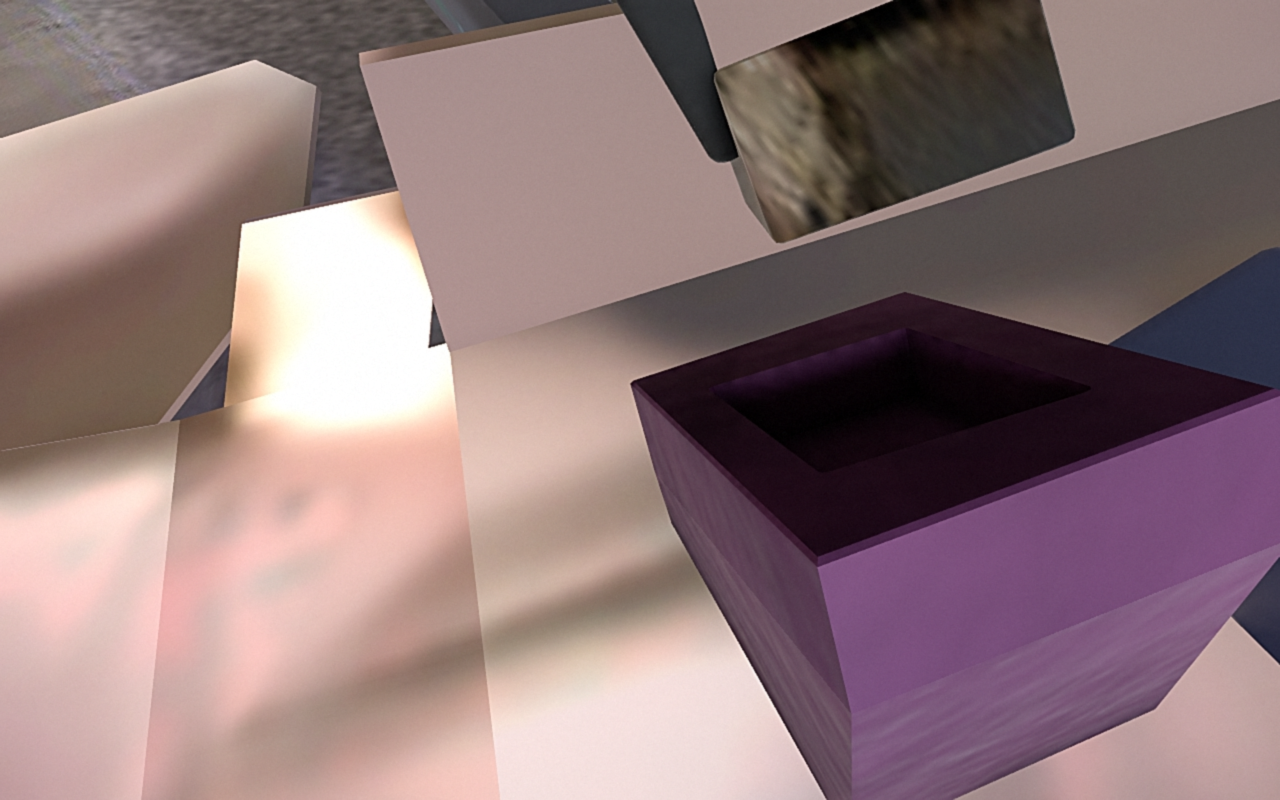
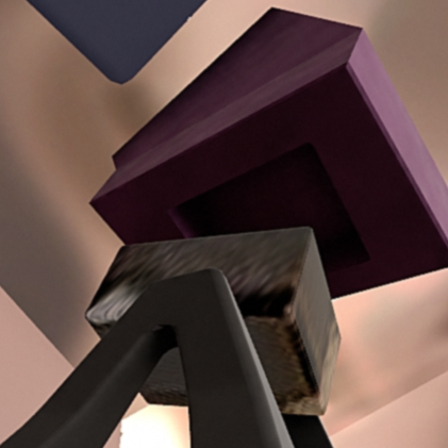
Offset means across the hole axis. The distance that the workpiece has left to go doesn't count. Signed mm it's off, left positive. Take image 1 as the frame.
-6 mm
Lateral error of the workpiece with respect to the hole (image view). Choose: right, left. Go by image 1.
Right
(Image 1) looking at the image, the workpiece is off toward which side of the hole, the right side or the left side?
the right side
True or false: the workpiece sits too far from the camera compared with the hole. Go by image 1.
False
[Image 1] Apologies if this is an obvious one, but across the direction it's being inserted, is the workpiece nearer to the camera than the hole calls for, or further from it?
nearer
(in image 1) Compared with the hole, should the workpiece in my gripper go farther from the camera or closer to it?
It should go farther from the camera.
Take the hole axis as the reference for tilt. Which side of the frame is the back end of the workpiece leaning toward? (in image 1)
Left
